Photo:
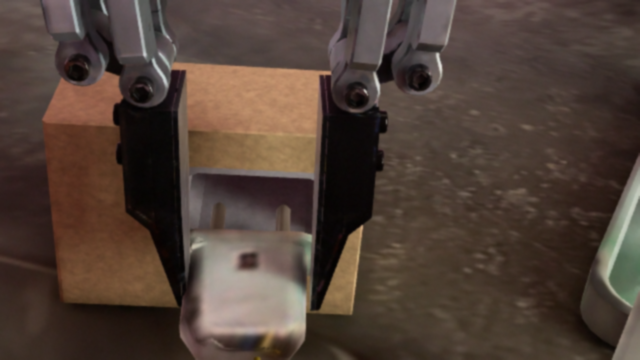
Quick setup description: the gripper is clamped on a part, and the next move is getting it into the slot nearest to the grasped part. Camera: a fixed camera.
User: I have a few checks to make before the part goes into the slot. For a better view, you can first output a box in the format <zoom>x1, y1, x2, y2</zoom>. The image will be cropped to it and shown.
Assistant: <zoom>110, 30, 440, 360</zoom>
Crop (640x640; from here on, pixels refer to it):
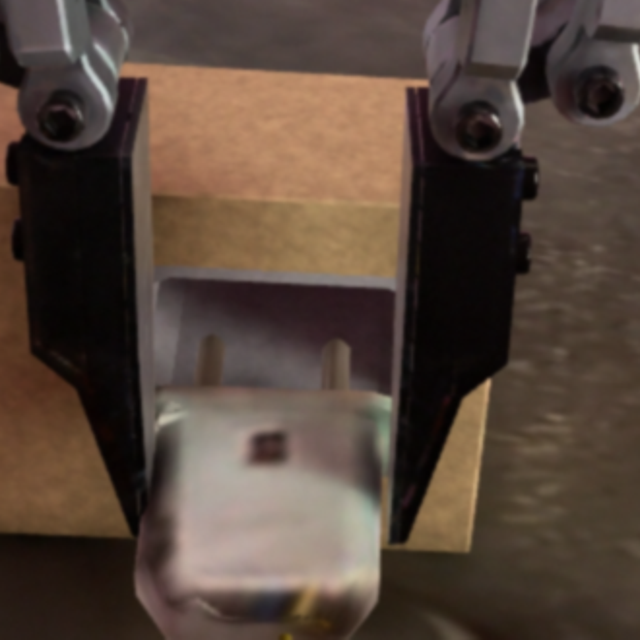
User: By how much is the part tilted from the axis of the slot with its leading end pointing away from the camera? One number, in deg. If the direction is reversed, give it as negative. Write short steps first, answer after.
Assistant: Leading end at (274, 341)
50 mm back along its center line: (254, 623)
If it were straight, that would be at (257, 581)
The difference has a component of 44.8 px away from the camera
At about 6.19 px/mm, that's 44.8 / 6.19 = 7.2 mm
Its rear end leans asin(7.2 / 50) = 8° that way, so its leading end points toward the camera
=> -8
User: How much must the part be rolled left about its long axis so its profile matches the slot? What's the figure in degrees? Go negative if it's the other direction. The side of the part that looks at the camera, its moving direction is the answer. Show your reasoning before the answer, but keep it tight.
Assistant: Across its leading end, its midline runs from (199, 339) to (348, 343)
Matched to the slot, that would run from (199, 337) to (348, 345)
So it's rolled about 1° left
=> -1
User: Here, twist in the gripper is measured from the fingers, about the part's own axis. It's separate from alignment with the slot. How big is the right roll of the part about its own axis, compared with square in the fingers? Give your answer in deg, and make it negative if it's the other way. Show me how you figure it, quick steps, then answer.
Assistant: Across its leading end, its midline runs from (199, 339) to (348, 343)
Square in the fingers, that would run from (199, 339) to (348, 343)
So it's rolled about 0°
=> 0
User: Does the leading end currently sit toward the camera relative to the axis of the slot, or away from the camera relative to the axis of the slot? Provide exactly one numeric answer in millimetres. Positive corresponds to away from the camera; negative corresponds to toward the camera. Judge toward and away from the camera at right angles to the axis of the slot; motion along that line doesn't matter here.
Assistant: -0.5
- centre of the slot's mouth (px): (276, 339)
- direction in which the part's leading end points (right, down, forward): [-0.01, -0.66, 0.75]
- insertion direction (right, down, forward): [-0.02, -0.55, 0.84]
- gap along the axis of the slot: 1.2 mm
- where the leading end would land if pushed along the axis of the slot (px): (274, 336)
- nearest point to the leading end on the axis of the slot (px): (276, 344)
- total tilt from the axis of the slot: 8°
